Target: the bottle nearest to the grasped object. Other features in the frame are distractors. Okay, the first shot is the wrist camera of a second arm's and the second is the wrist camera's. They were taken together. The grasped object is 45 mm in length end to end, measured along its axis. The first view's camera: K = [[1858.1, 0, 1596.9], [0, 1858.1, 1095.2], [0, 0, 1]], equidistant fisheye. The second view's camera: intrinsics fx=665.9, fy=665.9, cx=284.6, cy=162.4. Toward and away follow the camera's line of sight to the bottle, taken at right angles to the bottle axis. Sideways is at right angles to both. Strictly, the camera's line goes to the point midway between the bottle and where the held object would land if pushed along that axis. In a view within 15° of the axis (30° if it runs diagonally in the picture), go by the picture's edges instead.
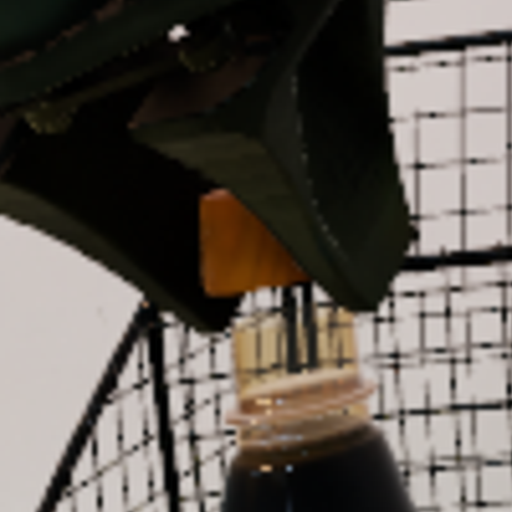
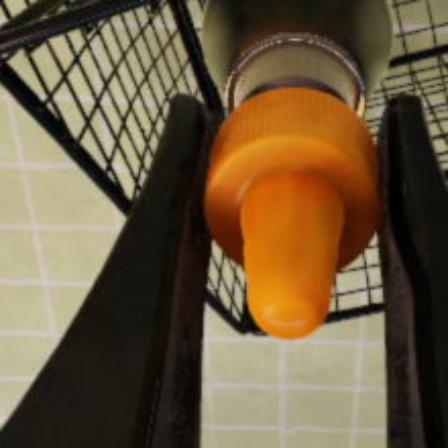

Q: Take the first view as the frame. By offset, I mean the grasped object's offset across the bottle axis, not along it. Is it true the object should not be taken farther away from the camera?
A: No
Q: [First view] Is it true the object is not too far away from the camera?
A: Yes
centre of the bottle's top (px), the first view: [298, 385]
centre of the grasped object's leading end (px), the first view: [282, 275]
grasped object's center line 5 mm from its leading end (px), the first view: [280, 249]
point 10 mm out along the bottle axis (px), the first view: [293, 334]
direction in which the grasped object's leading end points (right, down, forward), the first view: [-0.11, 0.82, 0.56]
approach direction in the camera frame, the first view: [-0.11, 0.83, 0.55]
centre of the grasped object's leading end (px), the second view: [293, 162]
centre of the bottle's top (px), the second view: [294, 108]
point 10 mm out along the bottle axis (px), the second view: [294, 127]
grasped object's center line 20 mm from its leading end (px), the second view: [291, 220]
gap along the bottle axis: 22.0 mm
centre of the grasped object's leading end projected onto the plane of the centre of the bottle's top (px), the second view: [295, 116]
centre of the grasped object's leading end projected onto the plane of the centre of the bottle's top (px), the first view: [293, 387]
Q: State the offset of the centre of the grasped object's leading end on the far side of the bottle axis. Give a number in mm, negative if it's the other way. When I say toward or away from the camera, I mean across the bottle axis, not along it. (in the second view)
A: 1.9
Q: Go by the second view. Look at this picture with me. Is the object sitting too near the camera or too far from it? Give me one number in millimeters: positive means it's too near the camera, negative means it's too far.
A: -1.9 mm
